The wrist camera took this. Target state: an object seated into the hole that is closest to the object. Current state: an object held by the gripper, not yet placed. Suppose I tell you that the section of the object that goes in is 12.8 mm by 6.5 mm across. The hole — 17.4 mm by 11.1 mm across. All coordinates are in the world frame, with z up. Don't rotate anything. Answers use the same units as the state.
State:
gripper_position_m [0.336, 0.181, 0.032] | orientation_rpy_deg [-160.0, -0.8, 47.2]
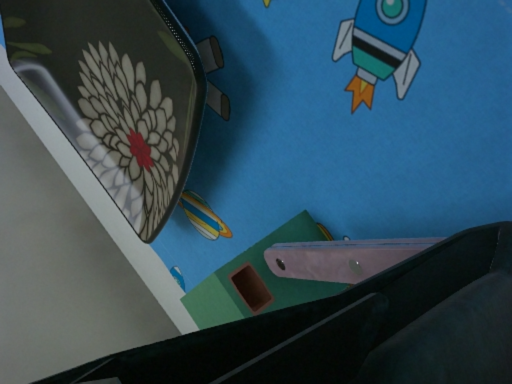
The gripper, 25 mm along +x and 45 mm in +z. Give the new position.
[0.361, 0.181, 0.077]
